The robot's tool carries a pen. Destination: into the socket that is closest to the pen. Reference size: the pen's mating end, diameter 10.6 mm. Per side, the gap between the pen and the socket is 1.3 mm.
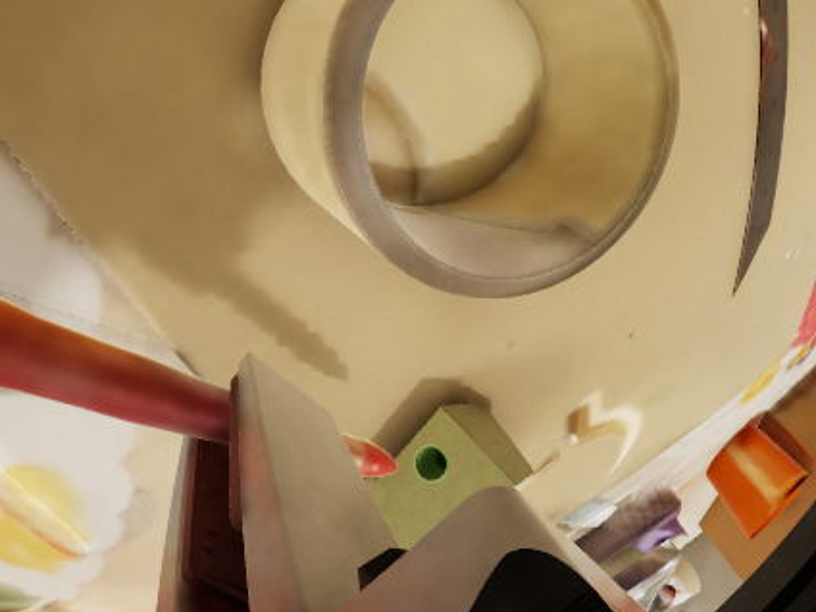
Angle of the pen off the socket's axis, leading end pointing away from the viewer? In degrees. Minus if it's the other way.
9
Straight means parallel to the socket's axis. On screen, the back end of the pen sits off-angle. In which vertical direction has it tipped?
Up
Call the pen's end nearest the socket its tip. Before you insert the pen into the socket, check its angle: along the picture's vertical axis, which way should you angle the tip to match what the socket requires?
Up
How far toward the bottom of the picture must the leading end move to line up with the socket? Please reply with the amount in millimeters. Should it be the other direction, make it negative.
3.0
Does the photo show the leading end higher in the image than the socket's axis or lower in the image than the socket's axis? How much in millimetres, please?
higher, 3.0 mm
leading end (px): (392, 467)
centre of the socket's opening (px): (430, 463)
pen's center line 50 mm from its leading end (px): (305, 441)
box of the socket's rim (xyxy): [415, 446, 446, 480]
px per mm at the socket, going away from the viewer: 2.3
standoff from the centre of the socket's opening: 32.0 mm
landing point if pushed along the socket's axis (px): (432, 455)
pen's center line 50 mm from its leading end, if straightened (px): (292, 496)
